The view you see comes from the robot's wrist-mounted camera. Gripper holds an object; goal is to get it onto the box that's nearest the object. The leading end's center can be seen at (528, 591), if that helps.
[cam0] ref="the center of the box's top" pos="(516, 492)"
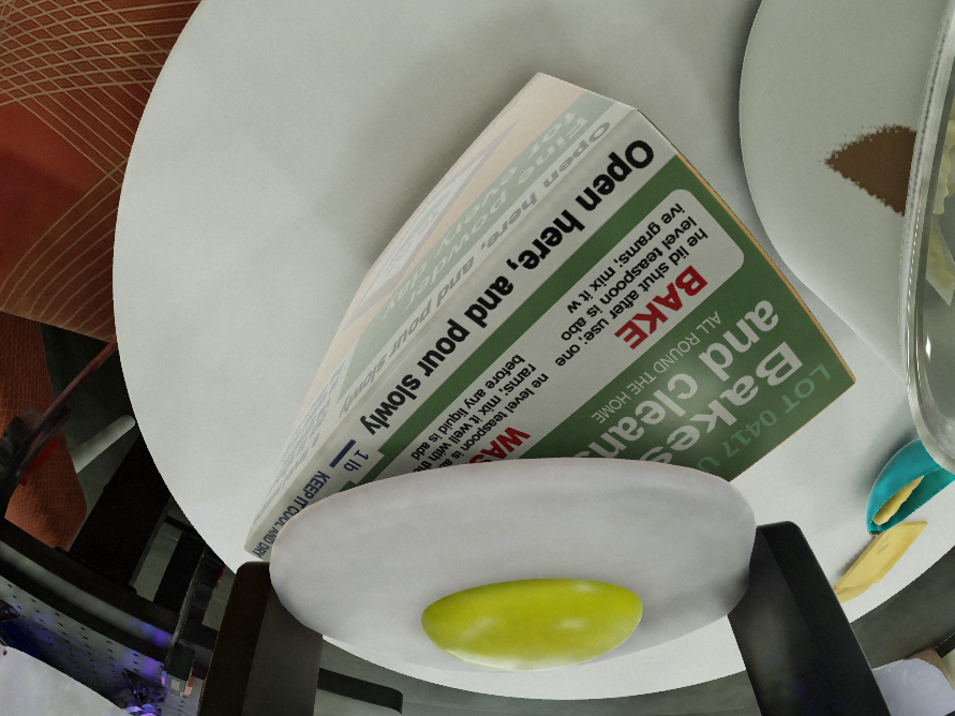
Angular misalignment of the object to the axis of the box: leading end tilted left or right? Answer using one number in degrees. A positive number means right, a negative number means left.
-1
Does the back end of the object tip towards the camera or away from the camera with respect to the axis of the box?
away
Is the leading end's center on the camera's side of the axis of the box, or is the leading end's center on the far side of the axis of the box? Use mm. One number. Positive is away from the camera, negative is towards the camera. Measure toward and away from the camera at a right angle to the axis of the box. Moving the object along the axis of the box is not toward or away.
13
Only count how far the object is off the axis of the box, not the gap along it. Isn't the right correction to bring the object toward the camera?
Yes
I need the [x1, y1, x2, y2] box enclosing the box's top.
[236, 99, 860, 650]
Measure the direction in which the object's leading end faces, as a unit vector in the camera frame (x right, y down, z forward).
[-0.05, -0.68, 0.73]
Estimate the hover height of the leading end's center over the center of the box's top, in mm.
8
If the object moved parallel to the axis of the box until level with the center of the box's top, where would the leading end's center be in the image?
(526, 549)
